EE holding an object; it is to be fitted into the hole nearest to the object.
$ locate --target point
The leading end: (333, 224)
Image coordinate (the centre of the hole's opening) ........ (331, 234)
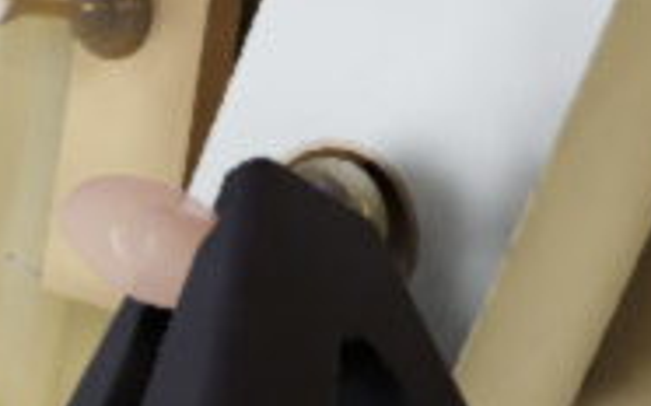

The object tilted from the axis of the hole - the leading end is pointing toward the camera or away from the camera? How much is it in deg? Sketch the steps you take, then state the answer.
If it were straight, the object would be seen about 30° from end-on
It's seen about 34° from end-on
Its tail end leans 34 - 30 = 4° away from the camera, so its leading end points toward the camera
Final answer: 4° toward
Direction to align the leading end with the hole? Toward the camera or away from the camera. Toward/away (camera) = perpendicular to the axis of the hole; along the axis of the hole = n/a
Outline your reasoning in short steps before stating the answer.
Leading end at (333, 224), hole at (331, 234)
Gap along the axis ≈ 6.4 mm
Pushed straight in, it lands at (369, 221)
Its miss has a component of 38.9 px toward the camera
Scale that way ≈ 9.89 px/mm
Offset = 38.9 / 9.89 = 3.9 mm
Final answer: away
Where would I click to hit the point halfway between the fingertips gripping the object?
(264, 221)
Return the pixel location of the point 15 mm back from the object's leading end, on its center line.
(225, 235)
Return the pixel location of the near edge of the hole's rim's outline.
(409, 225)
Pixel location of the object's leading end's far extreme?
(279, 230)
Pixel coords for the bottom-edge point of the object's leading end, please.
(340, 291)
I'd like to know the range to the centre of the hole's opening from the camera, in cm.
13.6 cm
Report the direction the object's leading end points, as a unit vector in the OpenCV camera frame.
[0.60, 0.02, 0.80]
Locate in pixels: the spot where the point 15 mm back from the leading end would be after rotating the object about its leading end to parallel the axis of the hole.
(236, 235)
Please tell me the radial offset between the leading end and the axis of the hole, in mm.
4.0
